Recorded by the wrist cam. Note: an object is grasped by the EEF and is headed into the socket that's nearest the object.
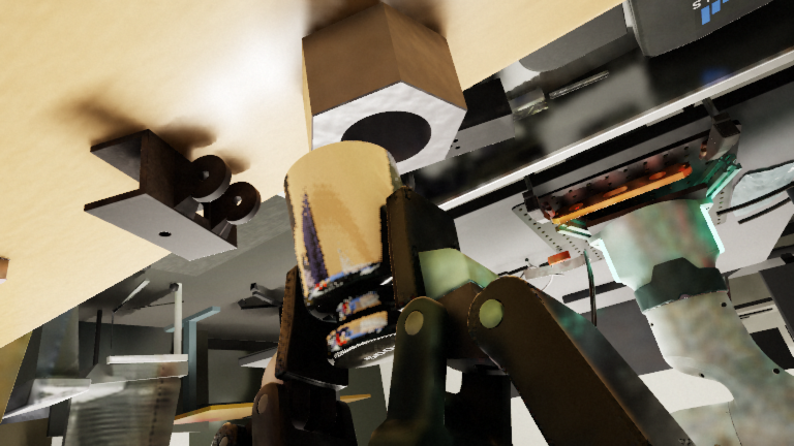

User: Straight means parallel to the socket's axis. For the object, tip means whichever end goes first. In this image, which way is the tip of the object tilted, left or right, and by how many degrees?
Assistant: Left, 5.1 degrees
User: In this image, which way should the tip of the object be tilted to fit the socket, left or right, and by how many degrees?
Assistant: Right, 5.1 degrees
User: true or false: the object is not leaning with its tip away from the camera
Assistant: false
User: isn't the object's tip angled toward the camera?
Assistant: no
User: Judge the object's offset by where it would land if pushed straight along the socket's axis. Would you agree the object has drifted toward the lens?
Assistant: Yes
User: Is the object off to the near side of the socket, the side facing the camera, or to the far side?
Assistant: near
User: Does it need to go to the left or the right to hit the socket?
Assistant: right
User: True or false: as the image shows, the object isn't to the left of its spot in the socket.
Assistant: False
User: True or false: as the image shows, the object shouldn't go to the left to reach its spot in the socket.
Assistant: True
